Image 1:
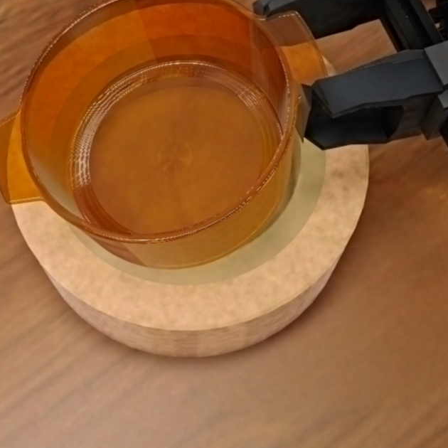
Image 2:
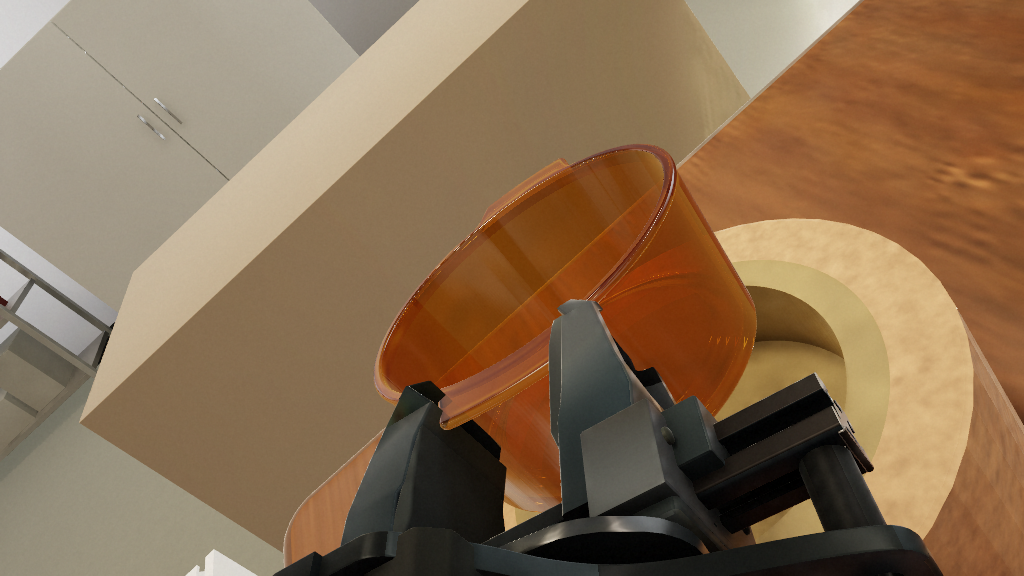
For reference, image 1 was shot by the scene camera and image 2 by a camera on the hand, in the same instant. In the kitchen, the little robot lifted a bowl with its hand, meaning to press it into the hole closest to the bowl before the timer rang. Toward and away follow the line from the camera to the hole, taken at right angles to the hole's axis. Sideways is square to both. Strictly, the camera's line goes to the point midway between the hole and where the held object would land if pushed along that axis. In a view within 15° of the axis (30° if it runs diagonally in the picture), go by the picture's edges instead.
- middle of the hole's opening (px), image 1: x=185, y=151
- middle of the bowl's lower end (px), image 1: x=175, y=159
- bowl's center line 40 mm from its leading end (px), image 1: x=152, y=106
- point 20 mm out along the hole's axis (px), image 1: x=184, y=125
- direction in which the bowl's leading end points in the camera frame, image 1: [0.19, 0.34, 0.92]
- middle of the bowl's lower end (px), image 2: x=612, y=382
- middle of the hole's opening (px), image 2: x=677, y=416
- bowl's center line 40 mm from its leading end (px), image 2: x=514, y=263
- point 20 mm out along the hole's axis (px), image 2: x=632, y=368
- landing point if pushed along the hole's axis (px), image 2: x=643, y=414
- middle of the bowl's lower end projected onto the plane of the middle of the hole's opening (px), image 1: x=177, y=176
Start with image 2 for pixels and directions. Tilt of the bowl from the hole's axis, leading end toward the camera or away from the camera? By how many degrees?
toward, 7.4°
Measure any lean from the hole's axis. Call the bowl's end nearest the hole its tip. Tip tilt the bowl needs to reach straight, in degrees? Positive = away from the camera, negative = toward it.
+7.4°
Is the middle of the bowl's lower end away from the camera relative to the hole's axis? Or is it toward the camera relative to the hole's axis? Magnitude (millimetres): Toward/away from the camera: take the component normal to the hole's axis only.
away, 8.7 mm
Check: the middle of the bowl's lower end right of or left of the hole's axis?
left
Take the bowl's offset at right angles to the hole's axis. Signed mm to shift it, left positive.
-5.8 mm
